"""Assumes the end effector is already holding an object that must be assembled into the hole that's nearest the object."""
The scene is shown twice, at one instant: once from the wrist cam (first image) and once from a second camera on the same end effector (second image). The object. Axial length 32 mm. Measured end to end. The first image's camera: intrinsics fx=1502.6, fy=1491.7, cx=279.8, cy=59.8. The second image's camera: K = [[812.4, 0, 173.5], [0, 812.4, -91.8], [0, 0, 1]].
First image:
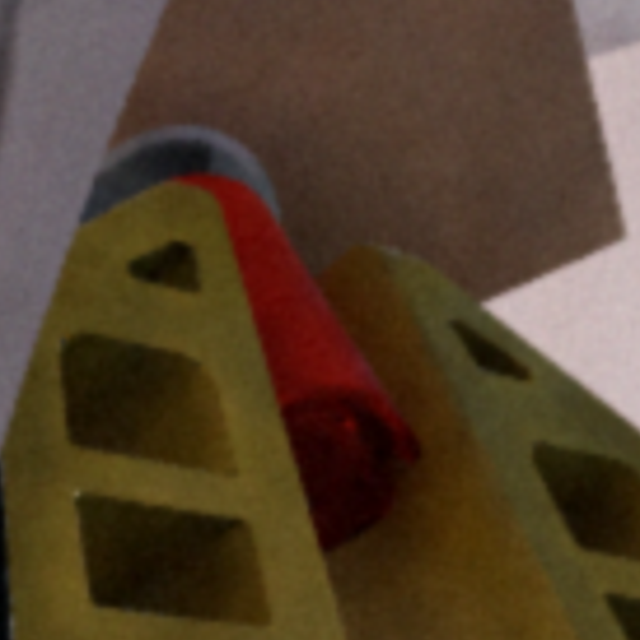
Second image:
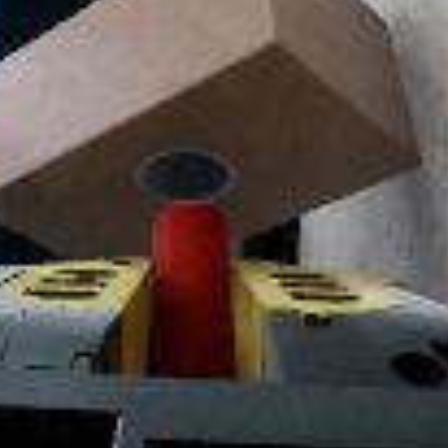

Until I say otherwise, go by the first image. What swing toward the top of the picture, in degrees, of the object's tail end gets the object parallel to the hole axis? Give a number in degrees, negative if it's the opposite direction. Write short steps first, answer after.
Leading end at (191, 251)
30 mm back along its center line: (296, 459)
If it were straight, that would be at (302, 424)
The difference has a component of 35.4 px toward the bottom of the picture
At about 12.39 px/mm, that's 35.4 / 12.39 = 2.9 mm
Its tail end leans asin(2.9 / 30) = 6° that way, so its leading end points toward the top of the picture
Answer: 6
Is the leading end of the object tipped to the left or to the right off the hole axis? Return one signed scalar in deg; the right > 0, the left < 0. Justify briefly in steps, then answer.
Leading end at (191, 251)
30 mm back along its center line: (296, 459)
If it were straight, that would be at (302, 424)
The difference has a component of 5.2 px to the left
At about 13.72 px/mm, that's 5.2 / 13.72 = 0.4 mm
Its tail end leans asin(0.4 / 30) = 1° that way, so its leading end points to the right
Answer: 1
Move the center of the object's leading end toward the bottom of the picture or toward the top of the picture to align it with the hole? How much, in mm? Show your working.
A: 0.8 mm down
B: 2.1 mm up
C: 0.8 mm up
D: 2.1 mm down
Leading end at (191, 251), hole at (172, 227)
Gap along the axis ≈ 10.1 mm
Pushed straight in, it lands at (163, 208)
Its miss has a component of 20.6 px toward the top of the picture
Scale that way ≈ 9.7 px/mm
Offset = 20.6 / 9.7 = 2.1 mm
Answer: D
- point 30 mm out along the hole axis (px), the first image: (269, 380)
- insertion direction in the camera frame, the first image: [-0.31, -0.29, 0.91]
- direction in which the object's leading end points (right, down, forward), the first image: [-0.30, -0.38, 0.88]
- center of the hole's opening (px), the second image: (185, 177)
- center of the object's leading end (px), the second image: (193, 226)
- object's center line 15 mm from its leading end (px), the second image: (192, 297)
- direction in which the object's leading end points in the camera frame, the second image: [0.04, -0.57, 0.82]
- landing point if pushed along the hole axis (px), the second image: (192, 181)
